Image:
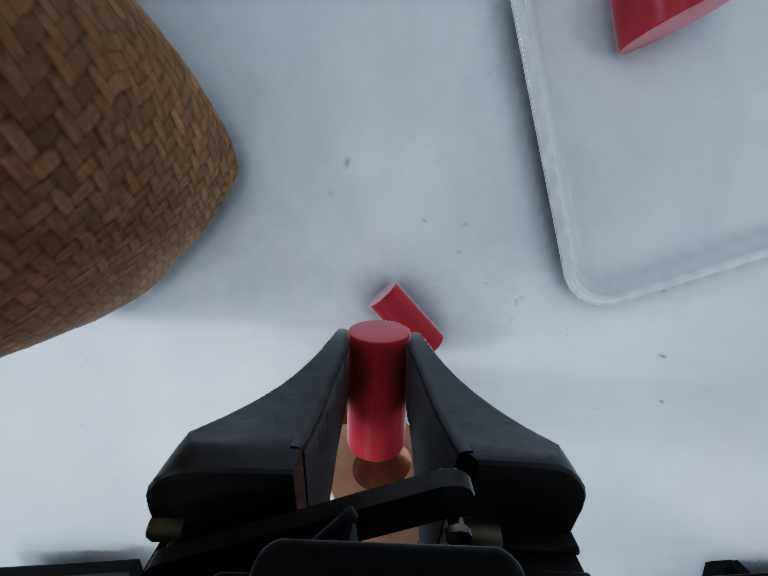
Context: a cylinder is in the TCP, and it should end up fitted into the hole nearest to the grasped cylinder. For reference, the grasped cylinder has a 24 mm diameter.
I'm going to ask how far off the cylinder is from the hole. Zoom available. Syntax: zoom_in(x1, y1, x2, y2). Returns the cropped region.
zoom_in(280, 290, 550, 560)
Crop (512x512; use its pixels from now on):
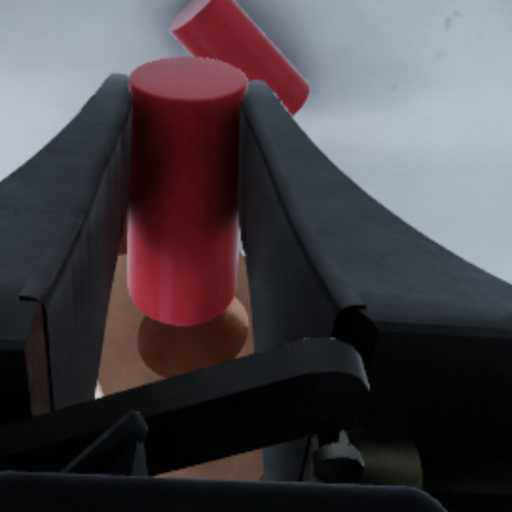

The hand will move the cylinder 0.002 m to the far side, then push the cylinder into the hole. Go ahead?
No. Tilt the cylinder's rear end 10.5° left, pivoting on its leading end. Then make that move, and guide it straight in.

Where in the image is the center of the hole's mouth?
(192,328)

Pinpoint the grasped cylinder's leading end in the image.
(182,283)

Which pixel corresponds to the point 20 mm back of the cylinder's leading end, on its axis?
(184,203)

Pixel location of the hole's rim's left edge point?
(137,343)

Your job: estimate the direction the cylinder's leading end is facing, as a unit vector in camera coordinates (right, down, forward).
[-0.03, 0.97, 0.23]

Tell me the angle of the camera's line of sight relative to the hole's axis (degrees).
46.2

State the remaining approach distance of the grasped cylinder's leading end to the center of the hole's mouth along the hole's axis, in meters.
0.014 m

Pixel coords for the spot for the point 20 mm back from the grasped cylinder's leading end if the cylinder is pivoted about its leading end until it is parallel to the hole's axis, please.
(167,204)

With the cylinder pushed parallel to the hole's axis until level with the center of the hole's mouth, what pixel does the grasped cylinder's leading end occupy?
(192,335)
